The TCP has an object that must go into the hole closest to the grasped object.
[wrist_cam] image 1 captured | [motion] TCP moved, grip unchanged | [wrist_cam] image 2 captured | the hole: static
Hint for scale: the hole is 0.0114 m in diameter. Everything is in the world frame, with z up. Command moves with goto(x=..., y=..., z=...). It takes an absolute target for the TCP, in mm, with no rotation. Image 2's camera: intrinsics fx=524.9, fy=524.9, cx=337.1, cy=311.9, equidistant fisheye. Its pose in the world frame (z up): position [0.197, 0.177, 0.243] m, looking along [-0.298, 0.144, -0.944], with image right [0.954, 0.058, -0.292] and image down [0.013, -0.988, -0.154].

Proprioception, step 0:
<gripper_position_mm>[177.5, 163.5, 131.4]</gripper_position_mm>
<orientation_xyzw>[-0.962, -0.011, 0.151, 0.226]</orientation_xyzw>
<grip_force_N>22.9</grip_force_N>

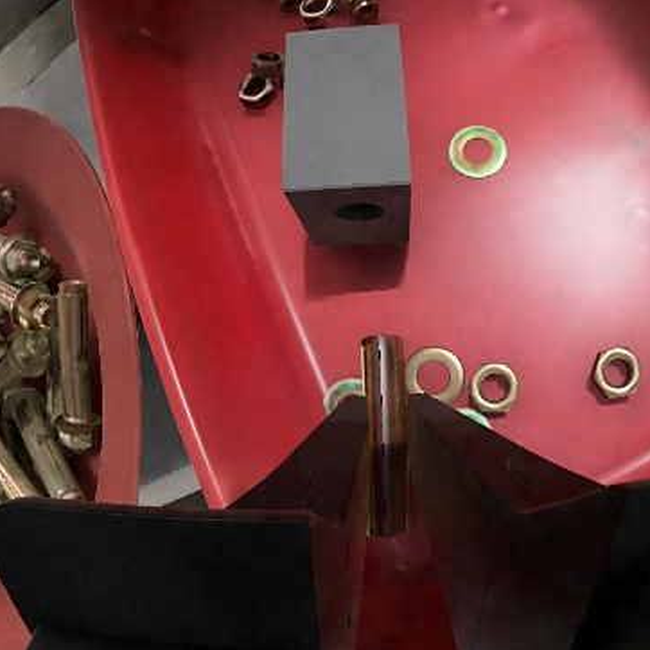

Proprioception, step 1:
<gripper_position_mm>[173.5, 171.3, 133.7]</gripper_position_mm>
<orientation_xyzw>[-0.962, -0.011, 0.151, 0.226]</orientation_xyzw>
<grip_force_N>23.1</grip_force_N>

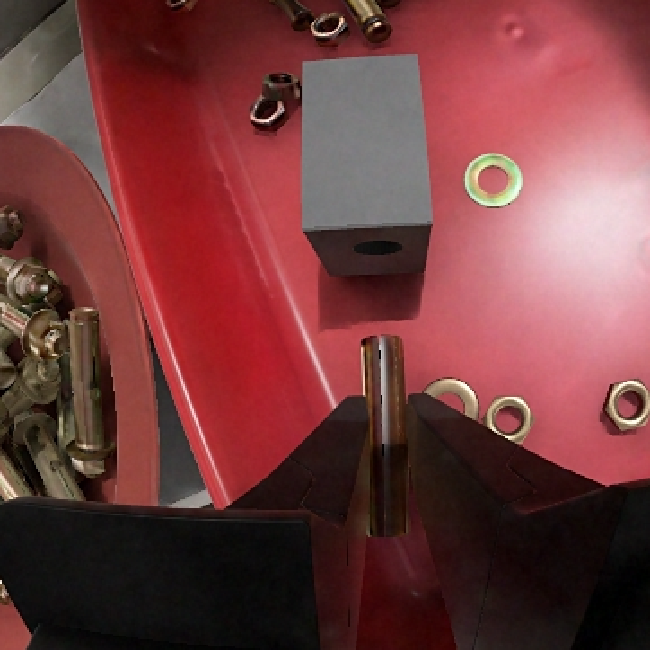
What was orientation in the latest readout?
[-0.962, -0.011, 0.151, 0.226]
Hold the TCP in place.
goto(x=173.5, y=171.3, z=133.7)
